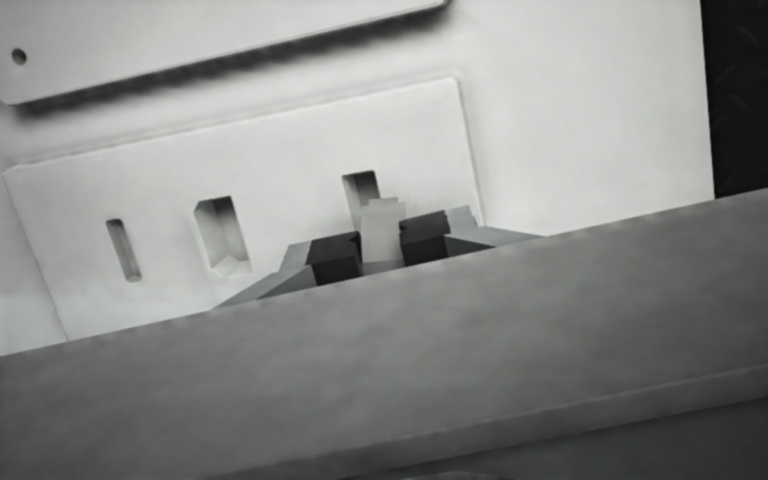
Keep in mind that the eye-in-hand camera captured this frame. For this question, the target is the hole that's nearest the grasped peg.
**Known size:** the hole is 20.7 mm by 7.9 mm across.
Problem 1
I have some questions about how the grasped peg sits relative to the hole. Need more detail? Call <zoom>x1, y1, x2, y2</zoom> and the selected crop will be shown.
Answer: <zoom>310, 140, 490, 320</zoom>
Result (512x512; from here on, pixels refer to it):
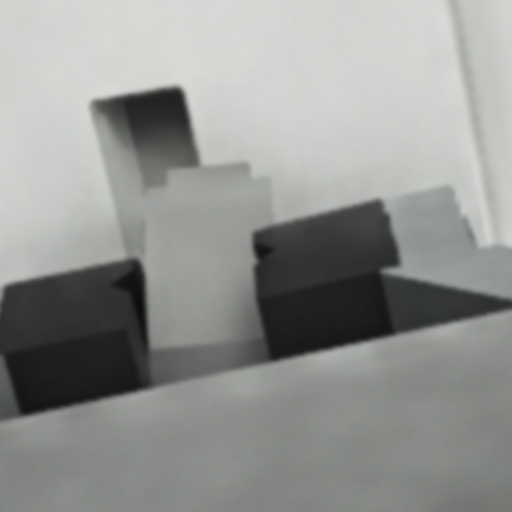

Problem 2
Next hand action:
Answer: Tilt the grasped peg's back end 11.1 degrees left, pivoting on its leading end. Twist it 6.9 degrees counterclockwise, as seen from its back end. Move the grasped peg 0.0053 m left and 0.0034 m up in the image. Then slide it straight in.

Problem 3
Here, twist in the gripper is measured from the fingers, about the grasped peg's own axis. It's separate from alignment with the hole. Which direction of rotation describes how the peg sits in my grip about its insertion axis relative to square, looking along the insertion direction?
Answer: Clockwise

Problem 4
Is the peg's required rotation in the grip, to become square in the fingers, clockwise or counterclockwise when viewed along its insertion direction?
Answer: Counterclockwise
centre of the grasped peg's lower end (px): [219, 274]
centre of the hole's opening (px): [163, 216]
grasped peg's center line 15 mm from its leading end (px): [221, 347]
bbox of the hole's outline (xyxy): [87, 85, 237, 340]
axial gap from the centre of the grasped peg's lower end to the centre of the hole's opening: 0.0033 m
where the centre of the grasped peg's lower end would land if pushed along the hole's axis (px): [227, 260]
